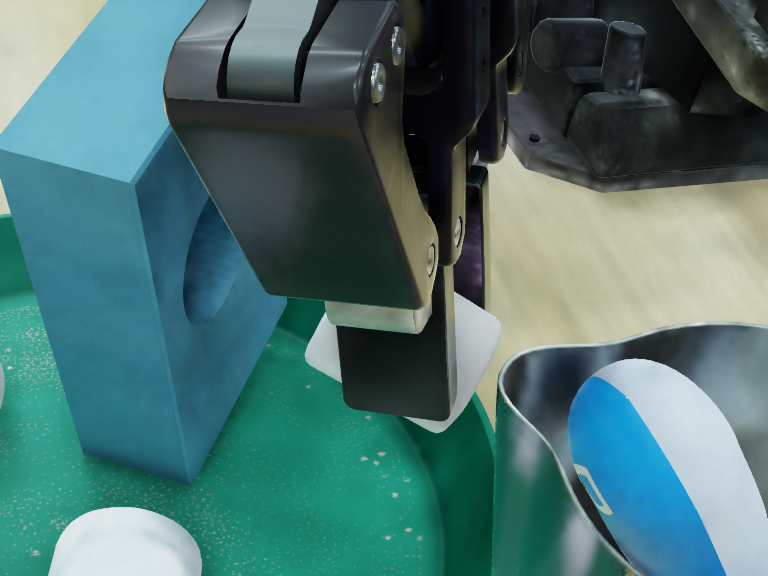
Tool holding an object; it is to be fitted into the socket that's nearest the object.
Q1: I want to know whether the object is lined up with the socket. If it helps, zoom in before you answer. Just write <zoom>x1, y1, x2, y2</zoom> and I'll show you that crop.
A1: <zoom>170, 90, 580, 500</zoom>
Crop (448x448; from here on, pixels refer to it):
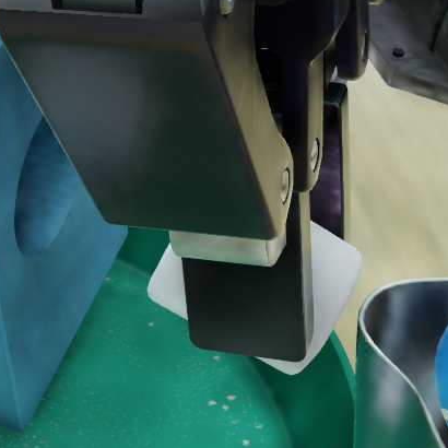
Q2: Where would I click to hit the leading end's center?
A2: [179, 229]
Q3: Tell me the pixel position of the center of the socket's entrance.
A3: [51, 175]
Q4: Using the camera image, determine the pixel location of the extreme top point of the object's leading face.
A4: [216, 165]
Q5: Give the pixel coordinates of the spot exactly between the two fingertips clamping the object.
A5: [277, 296]
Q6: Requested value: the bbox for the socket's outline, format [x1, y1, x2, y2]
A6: [14, 92, 86, 257]
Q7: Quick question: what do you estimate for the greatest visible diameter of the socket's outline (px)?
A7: 171
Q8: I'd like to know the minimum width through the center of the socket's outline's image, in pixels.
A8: 58
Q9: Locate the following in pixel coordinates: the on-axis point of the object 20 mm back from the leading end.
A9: [272, 282]
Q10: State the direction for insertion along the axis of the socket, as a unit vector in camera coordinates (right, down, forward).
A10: [-0.94, -0.25, 0.21]
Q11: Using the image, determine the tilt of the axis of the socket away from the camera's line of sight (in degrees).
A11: 70.2
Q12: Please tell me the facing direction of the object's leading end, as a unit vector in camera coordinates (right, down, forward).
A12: [-0.86, -0.50, -0.06]
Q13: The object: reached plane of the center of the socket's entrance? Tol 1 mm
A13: no
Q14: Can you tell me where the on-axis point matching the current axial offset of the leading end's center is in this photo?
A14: [174, 208]
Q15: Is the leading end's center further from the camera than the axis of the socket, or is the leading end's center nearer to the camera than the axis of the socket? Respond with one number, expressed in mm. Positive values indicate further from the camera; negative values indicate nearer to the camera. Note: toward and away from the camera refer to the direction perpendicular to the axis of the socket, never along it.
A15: 8
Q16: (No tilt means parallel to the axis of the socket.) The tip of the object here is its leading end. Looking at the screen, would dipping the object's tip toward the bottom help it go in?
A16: Yes
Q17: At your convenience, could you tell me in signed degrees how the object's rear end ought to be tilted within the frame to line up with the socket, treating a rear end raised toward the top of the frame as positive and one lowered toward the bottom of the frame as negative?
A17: +14.8°
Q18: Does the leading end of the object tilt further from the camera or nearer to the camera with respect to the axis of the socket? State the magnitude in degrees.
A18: 16.0° nearer
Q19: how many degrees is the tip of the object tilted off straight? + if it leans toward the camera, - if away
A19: +16.0°
